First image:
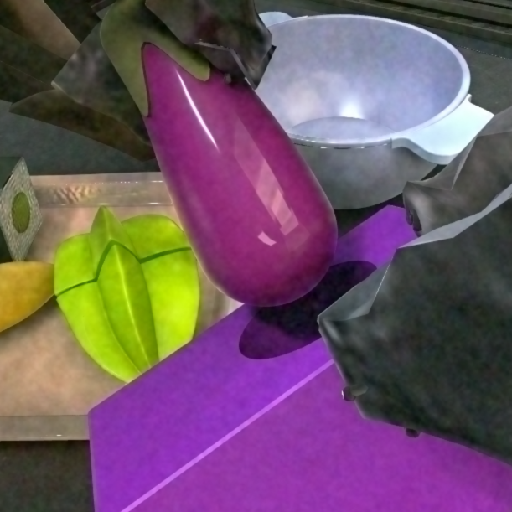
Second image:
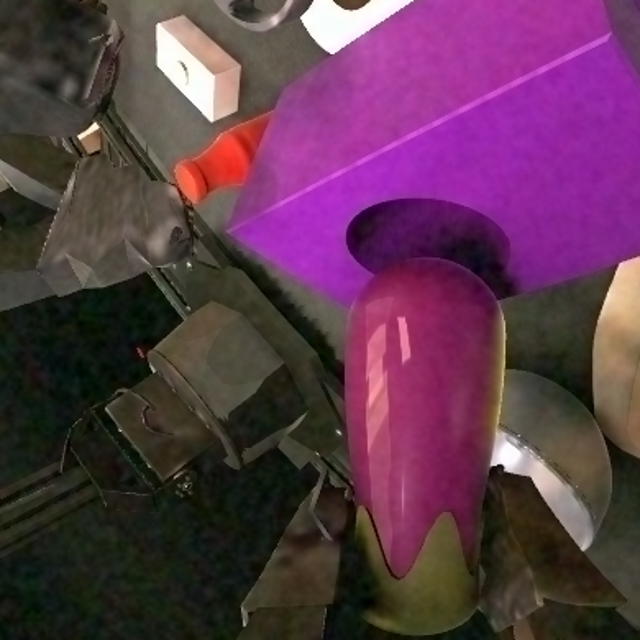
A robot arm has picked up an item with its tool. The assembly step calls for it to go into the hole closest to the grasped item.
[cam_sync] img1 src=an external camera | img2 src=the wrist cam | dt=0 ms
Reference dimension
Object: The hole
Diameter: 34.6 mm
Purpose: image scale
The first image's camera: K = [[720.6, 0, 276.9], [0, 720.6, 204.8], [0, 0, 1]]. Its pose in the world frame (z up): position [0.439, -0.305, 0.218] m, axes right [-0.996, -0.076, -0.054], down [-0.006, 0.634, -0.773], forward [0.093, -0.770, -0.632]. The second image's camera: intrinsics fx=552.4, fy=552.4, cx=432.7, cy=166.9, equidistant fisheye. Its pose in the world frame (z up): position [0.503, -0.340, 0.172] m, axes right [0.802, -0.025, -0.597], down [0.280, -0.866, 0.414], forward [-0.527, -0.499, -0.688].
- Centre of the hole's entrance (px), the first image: (307, 307)
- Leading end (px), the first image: (299, 297)
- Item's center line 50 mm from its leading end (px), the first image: (189, 93)
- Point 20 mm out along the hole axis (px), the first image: (260, 231)
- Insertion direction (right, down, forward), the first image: [0.50, 0.83, 0.23]
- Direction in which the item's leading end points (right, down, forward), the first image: [0.47, 0.88, 0.02]
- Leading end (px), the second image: (428, 261)
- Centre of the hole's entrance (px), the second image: (427, 250)
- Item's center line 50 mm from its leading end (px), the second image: (418, 510)
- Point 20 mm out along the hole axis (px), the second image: (417, 337)
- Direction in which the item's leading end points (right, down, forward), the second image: [0.03, -0.87, 0.49]
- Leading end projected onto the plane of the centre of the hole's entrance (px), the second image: (430, 250)
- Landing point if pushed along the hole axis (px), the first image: (305, 307)
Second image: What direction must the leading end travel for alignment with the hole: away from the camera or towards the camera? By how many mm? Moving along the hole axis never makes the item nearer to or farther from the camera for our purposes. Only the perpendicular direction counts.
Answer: Towards, 0.1 mm
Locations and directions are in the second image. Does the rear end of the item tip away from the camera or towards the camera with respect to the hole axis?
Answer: Away
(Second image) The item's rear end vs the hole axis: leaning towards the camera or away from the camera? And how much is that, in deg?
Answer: Away, 12 deg
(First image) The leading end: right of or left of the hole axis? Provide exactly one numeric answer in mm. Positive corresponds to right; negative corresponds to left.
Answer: -0.4
